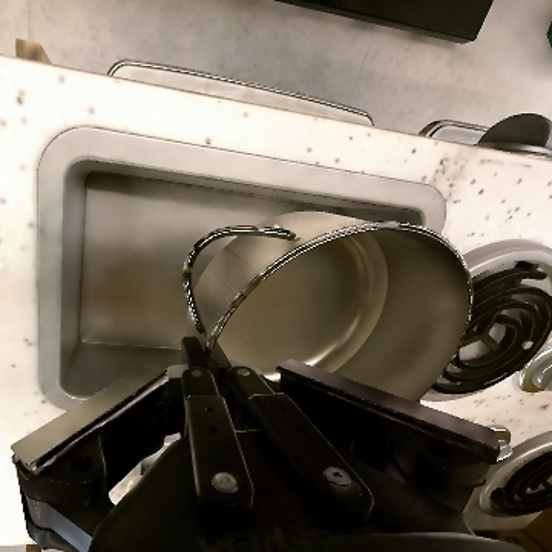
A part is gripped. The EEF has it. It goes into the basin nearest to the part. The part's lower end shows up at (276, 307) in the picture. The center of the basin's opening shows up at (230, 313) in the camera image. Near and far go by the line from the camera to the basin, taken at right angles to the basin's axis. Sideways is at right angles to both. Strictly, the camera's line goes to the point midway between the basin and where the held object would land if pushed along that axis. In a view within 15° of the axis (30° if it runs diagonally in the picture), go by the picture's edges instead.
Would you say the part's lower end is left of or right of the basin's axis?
right
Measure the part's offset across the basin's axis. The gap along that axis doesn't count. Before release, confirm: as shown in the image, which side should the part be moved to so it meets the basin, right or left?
Left
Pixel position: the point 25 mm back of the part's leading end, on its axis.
(296, 326)
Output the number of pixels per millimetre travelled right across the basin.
1.5
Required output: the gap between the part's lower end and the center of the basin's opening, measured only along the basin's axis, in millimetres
19.9
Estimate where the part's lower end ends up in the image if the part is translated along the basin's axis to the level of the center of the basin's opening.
(263, 296)
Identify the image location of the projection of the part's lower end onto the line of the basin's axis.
(240, 326)
